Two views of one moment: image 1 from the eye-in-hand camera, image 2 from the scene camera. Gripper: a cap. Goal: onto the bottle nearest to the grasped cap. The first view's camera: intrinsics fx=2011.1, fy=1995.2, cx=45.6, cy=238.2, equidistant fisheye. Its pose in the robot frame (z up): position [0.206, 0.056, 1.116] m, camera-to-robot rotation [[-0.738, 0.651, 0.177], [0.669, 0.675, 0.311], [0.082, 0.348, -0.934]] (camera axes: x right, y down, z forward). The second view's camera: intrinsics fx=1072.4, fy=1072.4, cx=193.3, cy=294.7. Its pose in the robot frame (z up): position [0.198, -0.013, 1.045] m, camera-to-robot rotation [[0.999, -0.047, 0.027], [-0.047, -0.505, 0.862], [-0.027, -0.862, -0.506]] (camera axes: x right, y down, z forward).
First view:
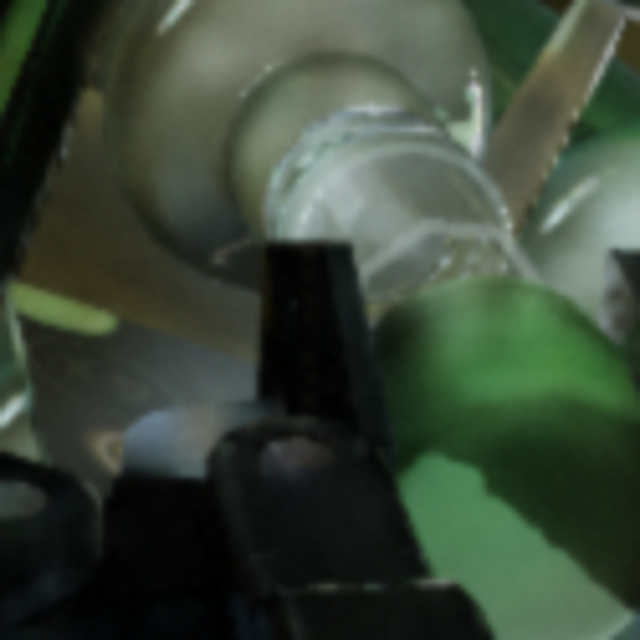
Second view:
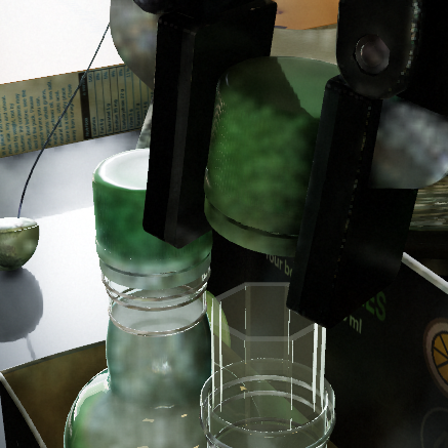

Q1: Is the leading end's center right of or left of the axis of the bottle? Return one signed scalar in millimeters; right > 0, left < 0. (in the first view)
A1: -1.8
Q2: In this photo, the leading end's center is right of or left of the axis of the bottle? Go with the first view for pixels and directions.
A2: left
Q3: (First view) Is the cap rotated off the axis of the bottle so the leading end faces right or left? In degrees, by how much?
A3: 8 degrees right
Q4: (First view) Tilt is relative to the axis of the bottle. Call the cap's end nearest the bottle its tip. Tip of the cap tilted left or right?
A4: Right
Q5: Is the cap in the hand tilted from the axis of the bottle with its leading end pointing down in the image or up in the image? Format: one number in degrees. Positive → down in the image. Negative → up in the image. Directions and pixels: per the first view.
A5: -1
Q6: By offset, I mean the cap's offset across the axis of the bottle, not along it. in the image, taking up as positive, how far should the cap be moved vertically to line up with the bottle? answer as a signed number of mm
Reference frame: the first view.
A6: +0.6 mm
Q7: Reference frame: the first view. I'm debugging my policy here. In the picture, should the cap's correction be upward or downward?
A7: Upward
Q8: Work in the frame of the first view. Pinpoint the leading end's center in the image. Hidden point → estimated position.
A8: (479, 408)
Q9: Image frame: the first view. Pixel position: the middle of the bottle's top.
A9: (444, 319)
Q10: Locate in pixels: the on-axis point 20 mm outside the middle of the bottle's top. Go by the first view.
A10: (506, 410)
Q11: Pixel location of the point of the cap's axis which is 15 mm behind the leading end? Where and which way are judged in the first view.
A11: (506, 493)
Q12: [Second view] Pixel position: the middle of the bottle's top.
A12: (268, 310)
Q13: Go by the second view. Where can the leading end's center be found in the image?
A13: (280, 216)
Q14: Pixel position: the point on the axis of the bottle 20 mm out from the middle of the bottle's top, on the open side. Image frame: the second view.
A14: (269, 204)
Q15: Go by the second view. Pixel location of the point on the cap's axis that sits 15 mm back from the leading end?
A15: (293, 132)
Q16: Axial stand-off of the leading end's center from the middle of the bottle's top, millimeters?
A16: 18.1 mm
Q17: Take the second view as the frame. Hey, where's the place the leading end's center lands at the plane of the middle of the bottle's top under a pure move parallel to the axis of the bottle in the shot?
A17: (278, 312)
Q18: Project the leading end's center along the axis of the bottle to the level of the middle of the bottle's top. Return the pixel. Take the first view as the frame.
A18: (425, 326)
